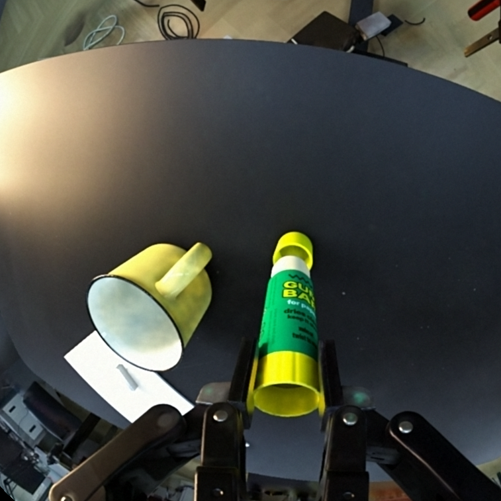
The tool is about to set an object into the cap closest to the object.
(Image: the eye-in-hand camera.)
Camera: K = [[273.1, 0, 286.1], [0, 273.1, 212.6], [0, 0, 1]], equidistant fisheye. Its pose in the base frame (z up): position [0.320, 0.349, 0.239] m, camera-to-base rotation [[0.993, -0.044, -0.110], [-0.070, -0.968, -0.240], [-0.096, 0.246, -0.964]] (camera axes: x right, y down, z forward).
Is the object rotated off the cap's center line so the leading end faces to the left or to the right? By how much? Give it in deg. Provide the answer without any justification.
4° left
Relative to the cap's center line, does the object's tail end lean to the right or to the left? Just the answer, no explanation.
Right
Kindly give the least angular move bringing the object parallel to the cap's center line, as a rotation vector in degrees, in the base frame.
[-5, -4, 0]
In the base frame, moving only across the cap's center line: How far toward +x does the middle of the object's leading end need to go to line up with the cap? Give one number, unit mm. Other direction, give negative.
+0.4
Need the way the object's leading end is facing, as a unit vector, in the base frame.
[-0.06, 0.08, -0.99]
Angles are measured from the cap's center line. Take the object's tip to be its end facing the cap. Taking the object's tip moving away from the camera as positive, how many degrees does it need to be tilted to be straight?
4°
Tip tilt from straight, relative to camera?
4° toward the camera.
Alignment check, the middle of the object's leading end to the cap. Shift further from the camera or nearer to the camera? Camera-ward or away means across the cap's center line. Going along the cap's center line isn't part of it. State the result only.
Nearer
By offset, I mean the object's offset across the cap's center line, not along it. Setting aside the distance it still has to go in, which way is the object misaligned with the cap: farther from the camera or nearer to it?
Farther
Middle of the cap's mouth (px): (292, 261)
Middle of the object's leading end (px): (290, 270)
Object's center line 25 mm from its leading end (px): (290, 289)
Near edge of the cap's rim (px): (295, 245)
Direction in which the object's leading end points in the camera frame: [0.03, -0.32, 0.95]
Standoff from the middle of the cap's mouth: 12.5 mm
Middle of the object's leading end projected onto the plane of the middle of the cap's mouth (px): (292, 263)
